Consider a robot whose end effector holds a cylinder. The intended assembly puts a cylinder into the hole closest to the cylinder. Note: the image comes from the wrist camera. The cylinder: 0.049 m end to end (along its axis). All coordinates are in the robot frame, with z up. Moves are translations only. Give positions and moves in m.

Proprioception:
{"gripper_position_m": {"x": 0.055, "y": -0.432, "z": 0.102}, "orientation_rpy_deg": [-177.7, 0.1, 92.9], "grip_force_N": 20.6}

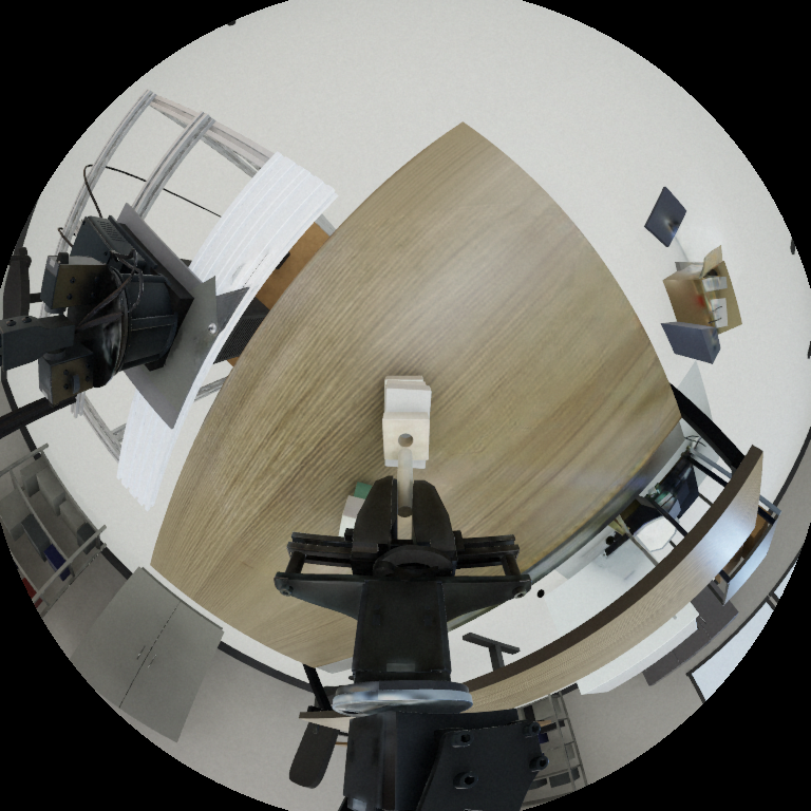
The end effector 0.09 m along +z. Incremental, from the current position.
{"x": 0.000, "y": 0.000, "z": 0.090}
